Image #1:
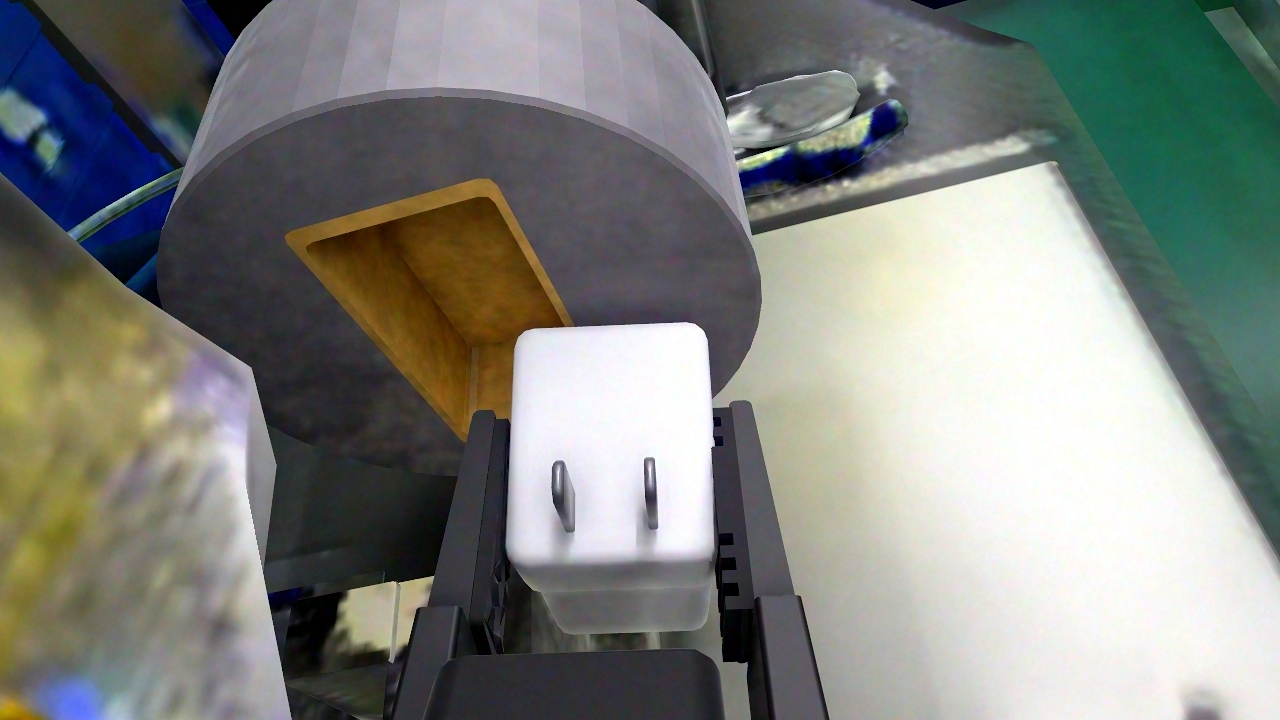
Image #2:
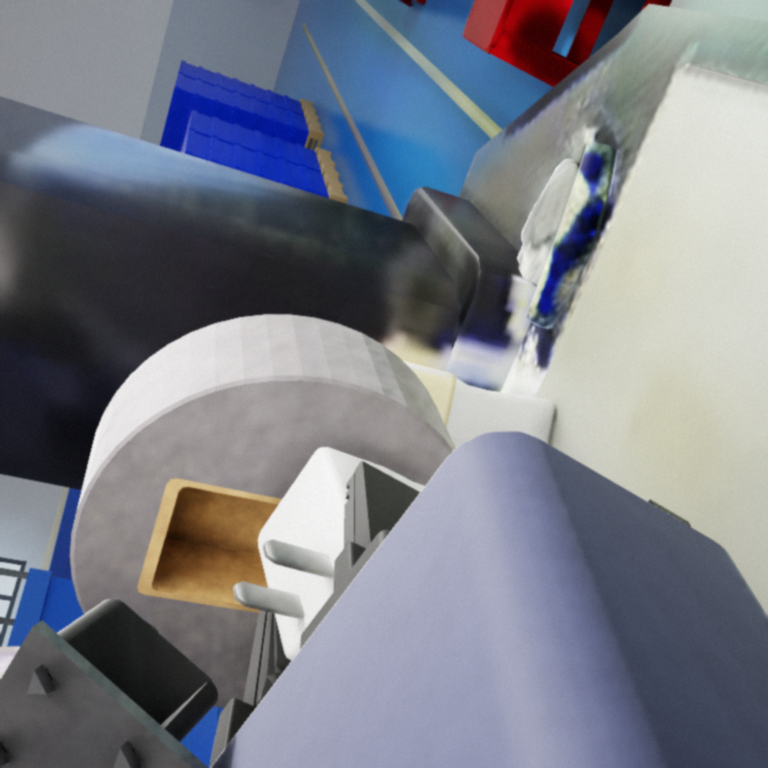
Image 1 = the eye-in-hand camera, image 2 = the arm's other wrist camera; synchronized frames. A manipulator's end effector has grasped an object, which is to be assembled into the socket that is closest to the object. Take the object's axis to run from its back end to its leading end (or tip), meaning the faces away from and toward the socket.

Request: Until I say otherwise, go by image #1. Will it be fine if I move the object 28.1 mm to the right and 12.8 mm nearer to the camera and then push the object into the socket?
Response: No. That move goes the wrong way. Tilt the object's back end 2° to the right and 11° nearer to the camera, pivoting on its leading end. Twist it 13° anticlockwise, as seen from its back end. Move the object 28.1 mm to the left and 12.8 mm nearer to the camera. Then guide it straight in.

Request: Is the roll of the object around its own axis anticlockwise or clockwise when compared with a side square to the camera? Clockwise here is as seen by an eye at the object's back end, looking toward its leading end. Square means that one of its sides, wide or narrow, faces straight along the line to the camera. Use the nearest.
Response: Anticlockwise

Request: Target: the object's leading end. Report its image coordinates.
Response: (620, 397)

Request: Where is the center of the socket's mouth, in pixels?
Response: (475, 335)

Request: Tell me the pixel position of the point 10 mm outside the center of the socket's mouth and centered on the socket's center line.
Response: (473, 377)

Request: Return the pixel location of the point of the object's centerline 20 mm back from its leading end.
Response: (622, 492)

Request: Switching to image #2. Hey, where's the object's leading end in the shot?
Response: (388, 521)

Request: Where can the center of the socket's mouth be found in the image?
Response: (282, 560)

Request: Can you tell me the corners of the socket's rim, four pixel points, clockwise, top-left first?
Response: (180, 485), (413, 530), (373, 626), (149, 589)

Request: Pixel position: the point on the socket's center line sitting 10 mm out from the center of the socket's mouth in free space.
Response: (285, 583)

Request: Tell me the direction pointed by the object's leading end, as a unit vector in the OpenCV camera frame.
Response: [-0.28, -0.55, 0.79]

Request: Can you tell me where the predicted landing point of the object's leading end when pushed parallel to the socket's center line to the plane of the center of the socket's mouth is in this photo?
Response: (384, 507)

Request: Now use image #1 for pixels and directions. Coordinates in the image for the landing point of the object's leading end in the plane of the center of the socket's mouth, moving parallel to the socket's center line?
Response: (619, 372)

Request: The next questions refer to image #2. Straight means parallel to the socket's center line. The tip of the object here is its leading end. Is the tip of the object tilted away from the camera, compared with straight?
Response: No

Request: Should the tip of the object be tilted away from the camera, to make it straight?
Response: Yes
